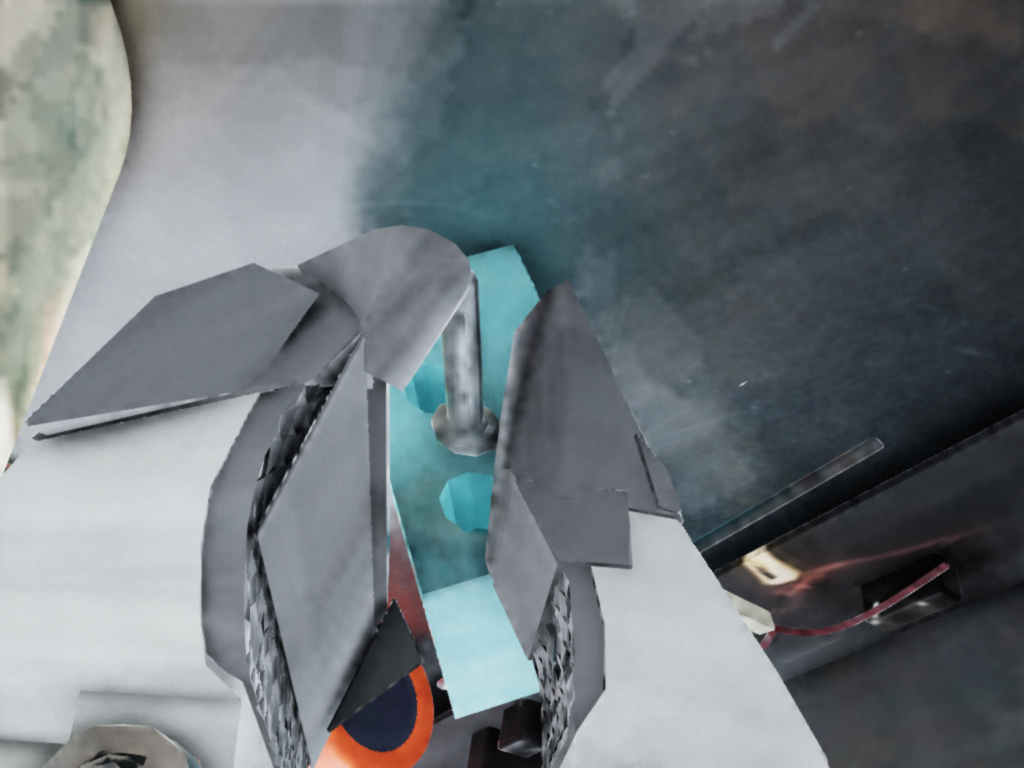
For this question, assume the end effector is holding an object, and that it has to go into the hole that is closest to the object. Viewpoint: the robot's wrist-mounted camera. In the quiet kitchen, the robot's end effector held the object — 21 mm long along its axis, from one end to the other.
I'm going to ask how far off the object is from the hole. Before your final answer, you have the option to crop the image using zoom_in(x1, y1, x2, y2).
zoom_in(260, 230, 580, 550)
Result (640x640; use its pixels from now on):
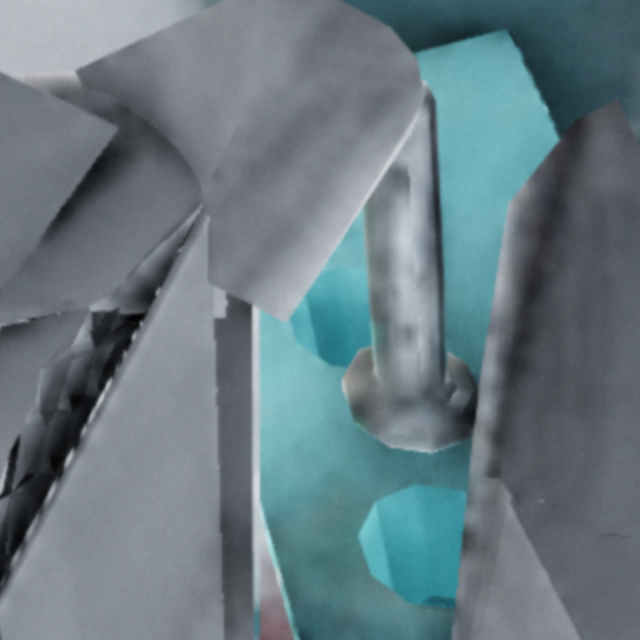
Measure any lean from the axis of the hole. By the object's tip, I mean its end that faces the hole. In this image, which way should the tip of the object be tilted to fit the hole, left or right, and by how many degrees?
Right, 4 degrees
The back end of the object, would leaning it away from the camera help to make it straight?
No
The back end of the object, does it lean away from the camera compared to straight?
Yes
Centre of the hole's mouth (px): x=435, y=545
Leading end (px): x=413, y=406
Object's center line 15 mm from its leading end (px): x=400, y=189
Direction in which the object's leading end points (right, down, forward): [0.01, 0.75, 0.66]
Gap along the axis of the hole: 13.6 mm
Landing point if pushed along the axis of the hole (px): x=436, y=546
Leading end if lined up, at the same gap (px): x=412, y=405
